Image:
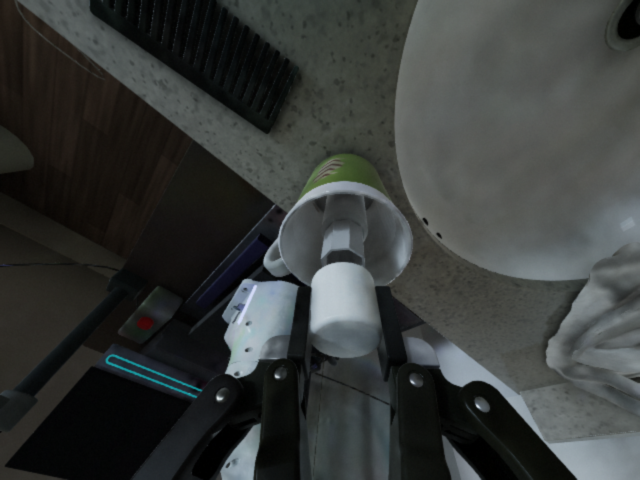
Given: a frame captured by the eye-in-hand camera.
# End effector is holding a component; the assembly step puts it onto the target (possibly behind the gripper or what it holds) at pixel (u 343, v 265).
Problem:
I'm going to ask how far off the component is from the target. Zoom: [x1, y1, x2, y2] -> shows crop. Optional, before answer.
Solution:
[260, 190, 440, 370]
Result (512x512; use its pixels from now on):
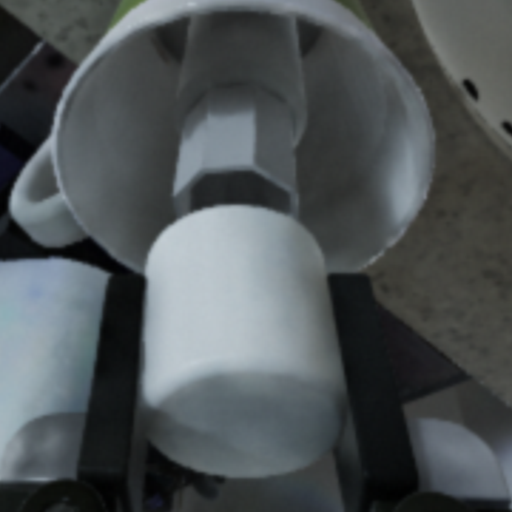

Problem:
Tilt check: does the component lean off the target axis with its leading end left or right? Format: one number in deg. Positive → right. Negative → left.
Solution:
-4.2

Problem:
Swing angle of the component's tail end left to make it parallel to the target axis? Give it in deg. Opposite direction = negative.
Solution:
4.2

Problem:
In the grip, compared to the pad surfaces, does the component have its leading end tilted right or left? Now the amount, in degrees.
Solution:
1.1 degrees left

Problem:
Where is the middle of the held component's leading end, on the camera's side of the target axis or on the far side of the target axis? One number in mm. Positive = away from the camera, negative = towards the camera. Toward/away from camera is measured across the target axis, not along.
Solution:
-2.9

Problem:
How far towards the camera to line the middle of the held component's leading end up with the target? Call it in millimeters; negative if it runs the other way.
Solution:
-2.9

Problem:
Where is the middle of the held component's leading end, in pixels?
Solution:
[233, 264]

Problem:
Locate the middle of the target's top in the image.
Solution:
[236, 213]

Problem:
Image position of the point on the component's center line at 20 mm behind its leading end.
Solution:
[238, 351]

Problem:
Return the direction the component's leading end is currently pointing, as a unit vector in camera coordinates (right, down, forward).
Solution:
[0.04, -0.59, 0.80]

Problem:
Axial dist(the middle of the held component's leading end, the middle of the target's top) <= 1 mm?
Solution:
No

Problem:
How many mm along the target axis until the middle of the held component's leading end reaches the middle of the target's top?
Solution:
17.8 mm

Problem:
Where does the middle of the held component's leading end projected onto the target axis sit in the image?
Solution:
[233, 274]

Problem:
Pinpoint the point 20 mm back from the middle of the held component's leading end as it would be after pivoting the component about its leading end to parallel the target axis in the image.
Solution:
[230, 351]

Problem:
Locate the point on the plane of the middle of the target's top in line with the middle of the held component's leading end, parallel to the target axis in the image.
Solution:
[236, 204]
